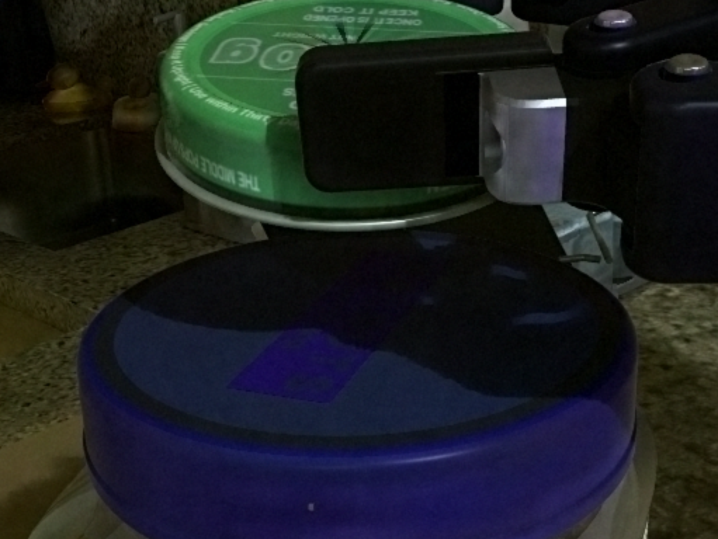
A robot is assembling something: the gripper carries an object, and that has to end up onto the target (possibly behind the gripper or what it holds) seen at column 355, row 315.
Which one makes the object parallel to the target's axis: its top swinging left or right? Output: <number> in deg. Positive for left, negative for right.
1
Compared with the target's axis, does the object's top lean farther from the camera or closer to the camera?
Closer
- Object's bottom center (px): x=350, y=132
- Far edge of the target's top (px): x=352, y=227
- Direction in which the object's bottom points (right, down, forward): [0.00, 0.81, 0.58]
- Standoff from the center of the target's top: 3.88 cm
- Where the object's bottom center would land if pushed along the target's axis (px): x=357, y=315
